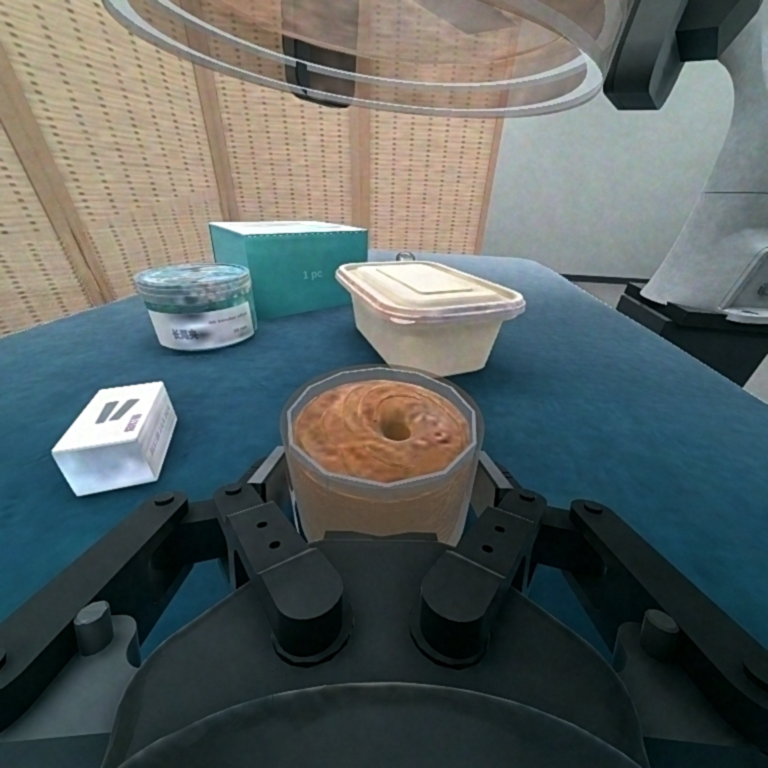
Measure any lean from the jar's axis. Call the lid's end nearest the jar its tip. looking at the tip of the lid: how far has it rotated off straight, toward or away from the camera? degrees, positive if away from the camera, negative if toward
+4°

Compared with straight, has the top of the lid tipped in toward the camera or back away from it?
It has tipped 4 degrees in toward the camera.

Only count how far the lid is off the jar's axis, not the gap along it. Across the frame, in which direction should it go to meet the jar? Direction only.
right

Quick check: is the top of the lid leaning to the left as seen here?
No.

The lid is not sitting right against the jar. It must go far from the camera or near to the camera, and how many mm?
Far from the camera, by 18 mm.

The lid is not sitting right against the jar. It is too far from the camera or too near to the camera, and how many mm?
Too near to the camera, by 18 mm.
